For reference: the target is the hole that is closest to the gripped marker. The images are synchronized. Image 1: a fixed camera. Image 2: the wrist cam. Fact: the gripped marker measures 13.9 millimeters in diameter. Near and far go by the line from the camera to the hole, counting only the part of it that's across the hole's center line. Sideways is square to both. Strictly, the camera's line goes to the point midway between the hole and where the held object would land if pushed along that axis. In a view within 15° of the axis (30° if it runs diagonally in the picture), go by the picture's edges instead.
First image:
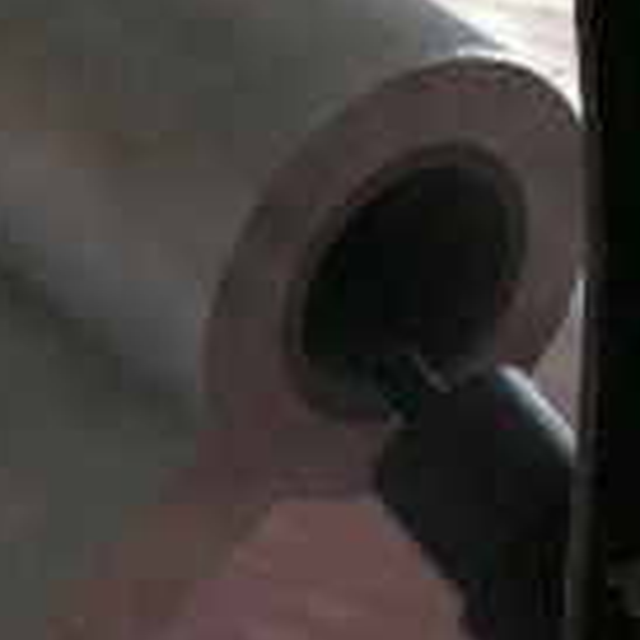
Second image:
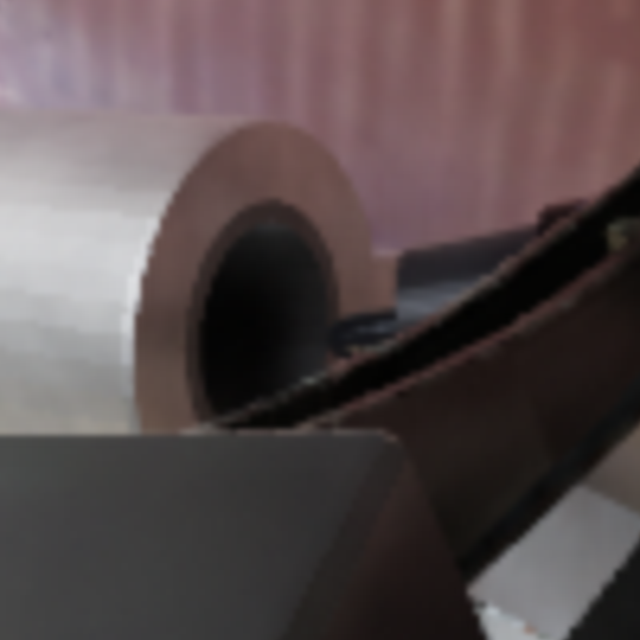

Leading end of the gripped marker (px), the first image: (377, 351)
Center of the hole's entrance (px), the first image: (408, 285)
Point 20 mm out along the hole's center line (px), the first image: (623, 441)
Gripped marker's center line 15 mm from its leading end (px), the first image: (523, 525)
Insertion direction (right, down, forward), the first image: [-0.65, -0.46, 0.61]
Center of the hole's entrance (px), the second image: (267, 335)
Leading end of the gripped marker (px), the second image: (328, 342)
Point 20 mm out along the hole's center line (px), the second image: (522, 360)
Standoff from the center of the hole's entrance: 2 mm
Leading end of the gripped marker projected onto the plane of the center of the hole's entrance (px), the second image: (302, 339)
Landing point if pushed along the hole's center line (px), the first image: (355, 335)
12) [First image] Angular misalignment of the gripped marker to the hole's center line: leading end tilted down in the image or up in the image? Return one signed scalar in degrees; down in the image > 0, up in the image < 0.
-12
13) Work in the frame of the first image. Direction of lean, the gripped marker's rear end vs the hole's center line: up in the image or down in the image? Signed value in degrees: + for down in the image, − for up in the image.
+12
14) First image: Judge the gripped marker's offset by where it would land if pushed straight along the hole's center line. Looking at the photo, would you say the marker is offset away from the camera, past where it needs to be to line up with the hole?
No
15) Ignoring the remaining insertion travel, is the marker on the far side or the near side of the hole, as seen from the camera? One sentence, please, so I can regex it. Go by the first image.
It is on the near side.
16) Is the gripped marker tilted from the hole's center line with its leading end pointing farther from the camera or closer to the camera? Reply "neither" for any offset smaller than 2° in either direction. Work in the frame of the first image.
Closer
